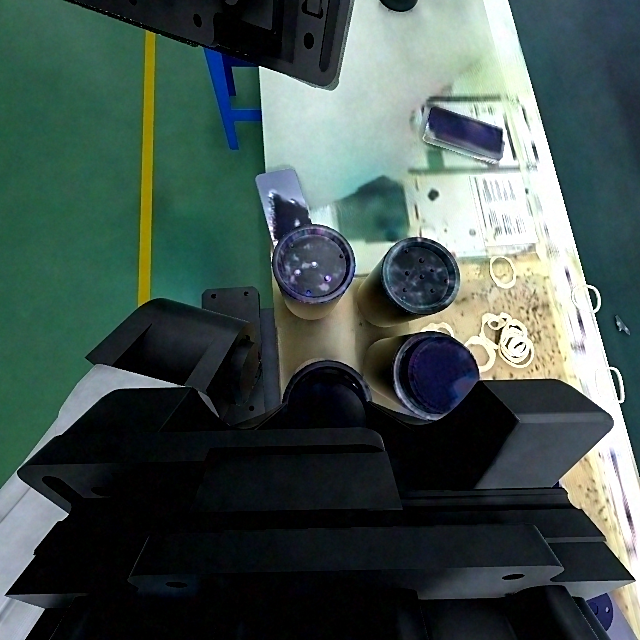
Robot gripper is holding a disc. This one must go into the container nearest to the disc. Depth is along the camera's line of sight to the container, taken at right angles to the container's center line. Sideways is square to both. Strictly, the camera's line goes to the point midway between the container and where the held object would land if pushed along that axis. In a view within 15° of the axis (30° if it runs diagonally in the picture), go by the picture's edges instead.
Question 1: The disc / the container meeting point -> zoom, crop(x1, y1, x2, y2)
crop(220, 320, 400, 500)
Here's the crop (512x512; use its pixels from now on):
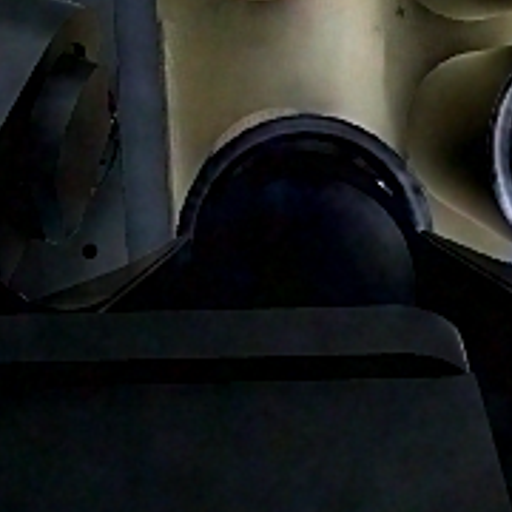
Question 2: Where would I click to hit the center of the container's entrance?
[307, 248]
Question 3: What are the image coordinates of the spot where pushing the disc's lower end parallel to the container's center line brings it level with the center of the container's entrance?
[303, 259]
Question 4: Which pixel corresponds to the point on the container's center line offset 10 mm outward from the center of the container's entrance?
[311, 258]
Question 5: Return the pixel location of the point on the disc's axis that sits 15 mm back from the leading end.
[307, 283]
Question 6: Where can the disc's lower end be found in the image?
[305, 264]
